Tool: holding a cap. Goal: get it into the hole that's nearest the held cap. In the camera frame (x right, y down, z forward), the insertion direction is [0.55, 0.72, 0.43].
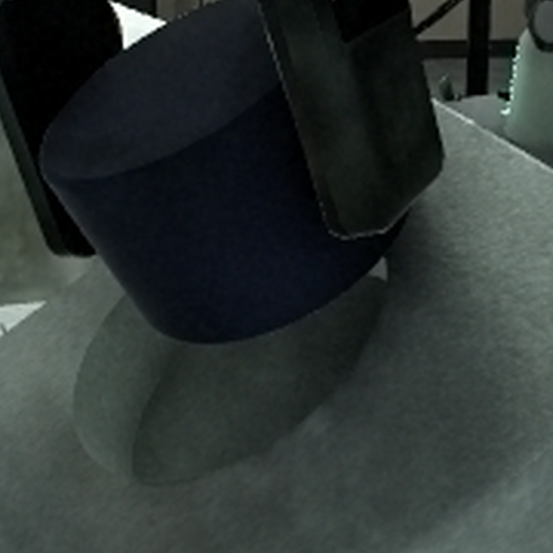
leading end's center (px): (274, 234)
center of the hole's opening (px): (220, 329)
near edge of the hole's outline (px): (286, 434)
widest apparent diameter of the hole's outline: 360 px
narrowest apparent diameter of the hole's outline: 215 px
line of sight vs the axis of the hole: 54 degrees
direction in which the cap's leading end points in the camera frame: [0.50, 0.76, 0.41]
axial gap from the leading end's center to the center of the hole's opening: 1.5 mm
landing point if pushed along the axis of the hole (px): (279, 241)
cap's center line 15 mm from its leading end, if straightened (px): (219, 155)
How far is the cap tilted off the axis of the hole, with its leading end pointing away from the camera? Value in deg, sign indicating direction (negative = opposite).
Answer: -1
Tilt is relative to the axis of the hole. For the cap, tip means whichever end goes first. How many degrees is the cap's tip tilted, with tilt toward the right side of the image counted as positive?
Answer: -3°
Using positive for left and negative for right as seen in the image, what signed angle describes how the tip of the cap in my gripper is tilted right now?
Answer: 3°
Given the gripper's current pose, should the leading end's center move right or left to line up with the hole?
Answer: left
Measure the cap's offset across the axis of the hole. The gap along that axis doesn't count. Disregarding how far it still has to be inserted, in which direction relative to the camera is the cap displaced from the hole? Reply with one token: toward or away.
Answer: away
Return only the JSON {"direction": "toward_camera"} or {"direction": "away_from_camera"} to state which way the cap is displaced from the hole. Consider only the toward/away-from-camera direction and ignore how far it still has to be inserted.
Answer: {"direction": "away_from_camera"}
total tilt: 4 degrees
